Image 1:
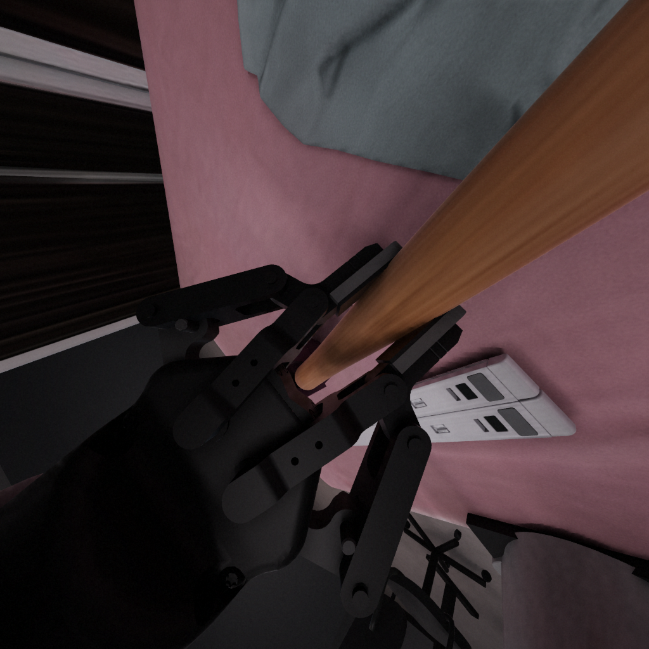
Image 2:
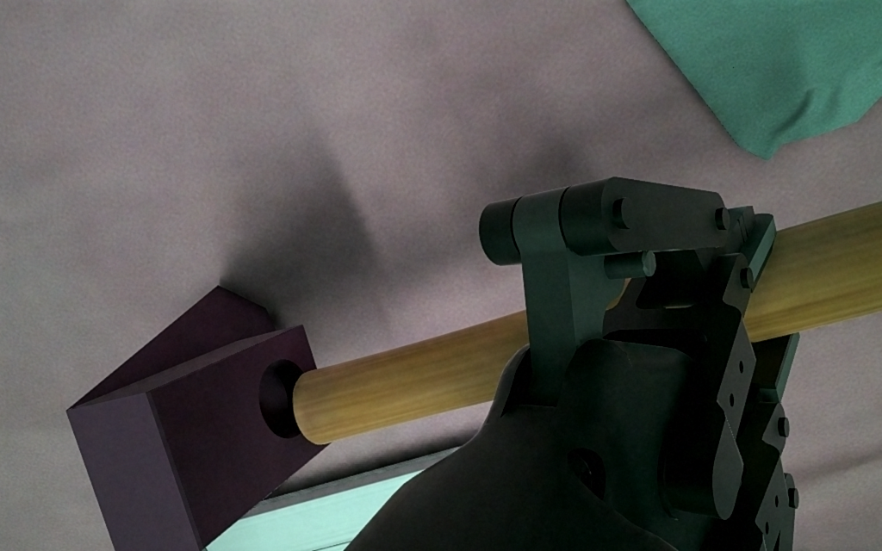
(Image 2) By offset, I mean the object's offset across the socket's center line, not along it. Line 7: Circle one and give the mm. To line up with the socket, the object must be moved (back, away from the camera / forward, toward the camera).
Forward, toward the camera, 8.0 mm
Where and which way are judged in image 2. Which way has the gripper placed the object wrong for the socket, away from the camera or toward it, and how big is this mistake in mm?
Away from the camera, 8.0 mm.
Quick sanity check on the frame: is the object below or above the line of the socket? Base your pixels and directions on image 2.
Below
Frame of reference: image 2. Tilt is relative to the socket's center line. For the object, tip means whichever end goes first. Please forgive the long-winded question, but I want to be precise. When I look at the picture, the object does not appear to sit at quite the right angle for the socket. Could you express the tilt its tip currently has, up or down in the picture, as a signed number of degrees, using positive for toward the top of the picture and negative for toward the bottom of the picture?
-4°
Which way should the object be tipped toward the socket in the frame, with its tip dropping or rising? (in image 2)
rising
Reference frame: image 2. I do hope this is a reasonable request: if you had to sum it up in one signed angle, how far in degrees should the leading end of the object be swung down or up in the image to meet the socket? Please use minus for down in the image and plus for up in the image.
+4°
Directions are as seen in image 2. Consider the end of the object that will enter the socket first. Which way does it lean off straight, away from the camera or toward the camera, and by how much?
Toward the camera, 6°
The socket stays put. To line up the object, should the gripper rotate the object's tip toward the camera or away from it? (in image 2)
Rotate the tip 6° away from the camera.
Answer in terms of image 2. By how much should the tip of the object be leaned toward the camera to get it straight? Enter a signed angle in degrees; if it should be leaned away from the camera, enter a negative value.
-6°
